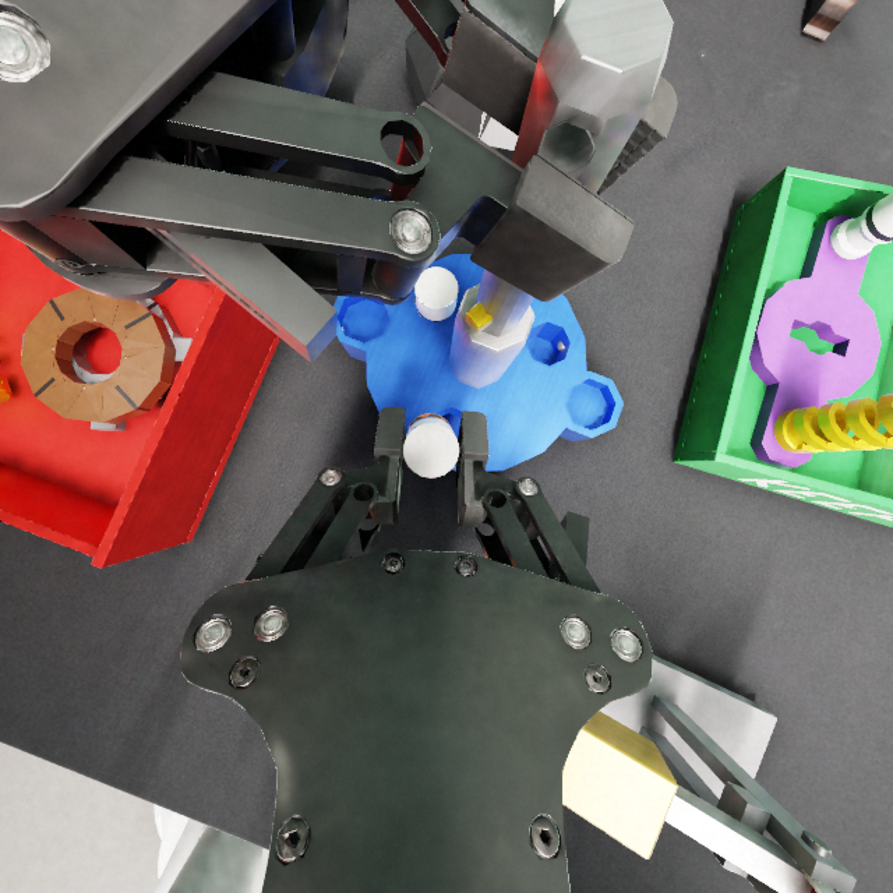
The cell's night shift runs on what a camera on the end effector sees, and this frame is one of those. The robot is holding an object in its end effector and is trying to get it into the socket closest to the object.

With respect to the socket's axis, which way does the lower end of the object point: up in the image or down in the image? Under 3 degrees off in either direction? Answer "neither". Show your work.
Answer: Lower end at [430, 435]
30 mm back along its center line: [431, 450]
If it were straight, that would be at [429, 427]
The difference has a component of 22.6 px down in the image
At about 3.13 px/mm, that's 22.6 / 3.13 = 7.2 mm
Its back end leans asin(7.2 / 30) = 14° that way, so its lower end points up in the image
Final answer: up
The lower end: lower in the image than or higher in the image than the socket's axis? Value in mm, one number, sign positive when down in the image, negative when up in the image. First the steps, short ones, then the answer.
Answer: Lower end at [430, 435], socket at [451, 429]
Gap along the axis ≈ 15.2 mm
Pushed straight in, it lands at [430, 438]
Its miss has a component of 8.9 px down in the image
Scale that way ≈ 2.28 px/mm
Offset = 8.9 / 2.28 = 3.9 mm
Final answer: +3.9
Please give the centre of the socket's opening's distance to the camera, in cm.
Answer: 16.6 cm
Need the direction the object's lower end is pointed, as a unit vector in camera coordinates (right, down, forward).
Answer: [-0.06, -0.18, 0.98]
